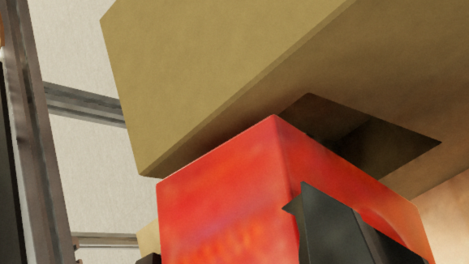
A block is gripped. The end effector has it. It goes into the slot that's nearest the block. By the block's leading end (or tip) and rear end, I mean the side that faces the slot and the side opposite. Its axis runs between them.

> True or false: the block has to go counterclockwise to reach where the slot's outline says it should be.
True.

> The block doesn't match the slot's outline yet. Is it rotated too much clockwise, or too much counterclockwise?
It's rotated too much clockwise.

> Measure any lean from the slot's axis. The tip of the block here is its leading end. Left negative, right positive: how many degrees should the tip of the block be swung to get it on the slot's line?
-6°

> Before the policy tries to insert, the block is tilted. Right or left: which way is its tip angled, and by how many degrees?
Right, 6 degrees

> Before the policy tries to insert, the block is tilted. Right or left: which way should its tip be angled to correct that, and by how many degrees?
Left, 6 degrees

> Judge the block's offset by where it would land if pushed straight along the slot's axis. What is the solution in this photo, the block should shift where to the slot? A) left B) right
B

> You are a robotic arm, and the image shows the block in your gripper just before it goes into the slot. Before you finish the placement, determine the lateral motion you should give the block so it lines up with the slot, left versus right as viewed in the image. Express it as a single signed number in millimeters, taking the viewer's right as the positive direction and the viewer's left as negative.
+11 mm

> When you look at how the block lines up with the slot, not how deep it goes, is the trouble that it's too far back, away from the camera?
No

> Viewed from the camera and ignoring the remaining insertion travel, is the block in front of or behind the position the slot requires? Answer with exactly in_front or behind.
in_front

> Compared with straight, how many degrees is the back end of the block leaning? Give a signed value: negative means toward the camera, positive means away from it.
-7°
